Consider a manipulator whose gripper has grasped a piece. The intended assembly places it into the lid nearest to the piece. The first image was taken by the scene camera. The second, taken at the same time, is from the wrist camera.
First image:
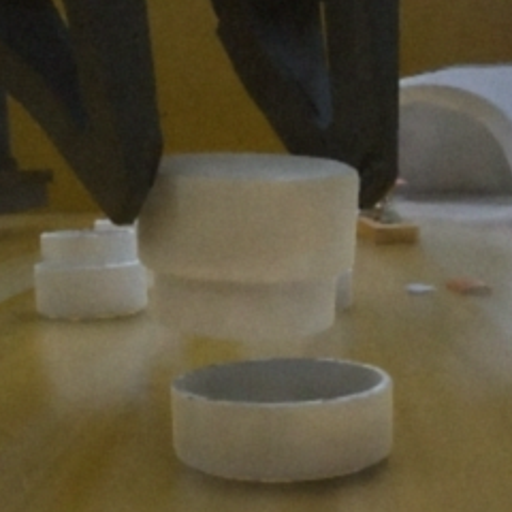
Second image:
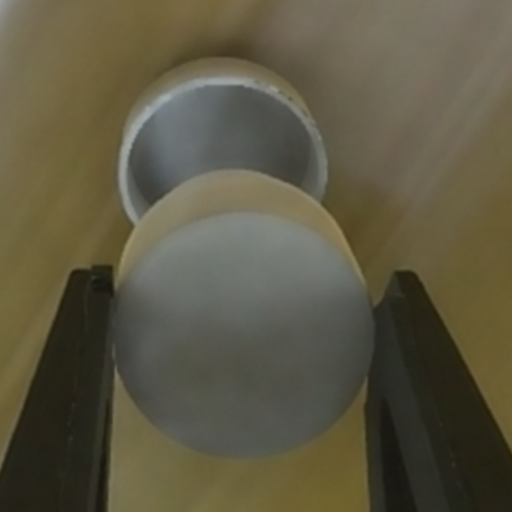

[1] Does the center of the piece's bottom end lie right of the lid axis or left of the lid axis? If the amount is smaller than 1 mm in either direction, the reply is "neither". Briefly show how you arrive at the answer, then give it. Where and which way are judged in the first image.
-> Leading end at [243, 315], lid at [280, 378]
Gap along the axis ≈ 8.7 mm
Pushed straight in, it lands at [244, 368]
Its miss has a component of 35.1 px left
Scale that way ≈ 6.36 px/mm
Offset = 35.1 / 6.36 = 5.5 mm
So: Left
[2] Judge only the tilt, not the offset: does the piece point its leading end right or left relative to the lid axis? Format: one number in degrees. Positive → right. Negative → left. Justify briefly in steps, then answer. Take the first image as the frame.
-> Leading end at [243, 315]
20 mm back along its center line: [247, 190]
If it were straight, that would be at [238, 189]
The difference has a component of 8.6 px right
At about 6.44 px/mm, that's 8.6 / 6.44 = 1.3 mm
Its back end leans asin(1.3 / 20) = 4° that way, so its leading end points left
So: -4
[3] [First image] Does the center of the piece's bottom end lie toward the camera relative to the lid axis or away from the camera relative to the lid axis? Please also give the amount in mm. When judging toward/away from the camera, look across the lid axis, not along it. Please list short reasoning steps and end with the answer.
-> The first image: leading end at [243, 315], lid at [280, 378]
The second image: leading end at [232, 260], lid at [222, 175]
Let g be the gap along the axis, d the offset away from the first image's camera, and s the offset to the right in the first image
s ≈ -5.5 mm
In the first image it looks 10.3 mm out along the axis: 0.98 g + 0.22 d = 10.3
In the second image it looks 12.8 mm out along the axis: 0.43 g + 0.74 d - 0.51 s = 12.8
Solving: g = 8.6 mm, d = 8.5 mm
So: Away, 8.5 mm
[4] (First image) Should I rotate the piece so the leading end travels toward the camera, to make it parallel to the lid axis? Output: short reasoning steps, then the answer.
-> If it were straight, the piece would be seen about 81° from end-on
It's seen about 76° from end-on
Its back end leans 81 - 76 = 5° toward the camera, so its leading end points away from the camera
So: Yes
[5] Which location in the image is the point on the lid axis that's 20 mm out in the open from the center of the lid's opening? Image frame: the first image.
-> [276, 248]
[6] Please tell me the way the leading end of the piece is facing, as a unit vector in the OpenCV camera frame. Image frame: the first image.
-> [-0.02, 0.96, 0.29]
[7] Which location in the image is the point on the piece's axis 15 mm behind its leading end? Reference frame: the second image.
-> [239, 306]
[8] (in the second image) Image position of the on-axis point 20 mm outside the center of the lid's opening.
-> [231, 238]
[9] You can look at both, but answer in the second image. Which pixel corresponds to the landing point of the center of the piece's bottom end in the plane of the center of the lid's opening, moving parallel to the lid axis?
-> [229, 232]
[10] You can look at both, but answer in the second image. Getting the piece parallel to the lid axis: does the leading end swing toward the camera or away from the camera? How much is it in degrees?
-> Toward, 7°
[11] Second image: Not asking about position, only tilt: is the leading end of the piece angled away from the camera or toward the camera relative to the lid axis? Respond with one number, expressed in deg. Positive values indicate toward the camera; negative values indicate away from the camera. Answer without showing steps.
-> -7
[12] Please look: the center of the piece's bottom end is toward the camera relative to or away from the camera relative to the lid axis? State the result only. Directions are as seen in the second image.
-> Away
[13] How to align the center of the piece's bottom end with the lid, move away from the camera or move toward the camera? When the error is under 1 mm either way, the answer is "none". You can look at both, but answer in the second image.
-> Toward
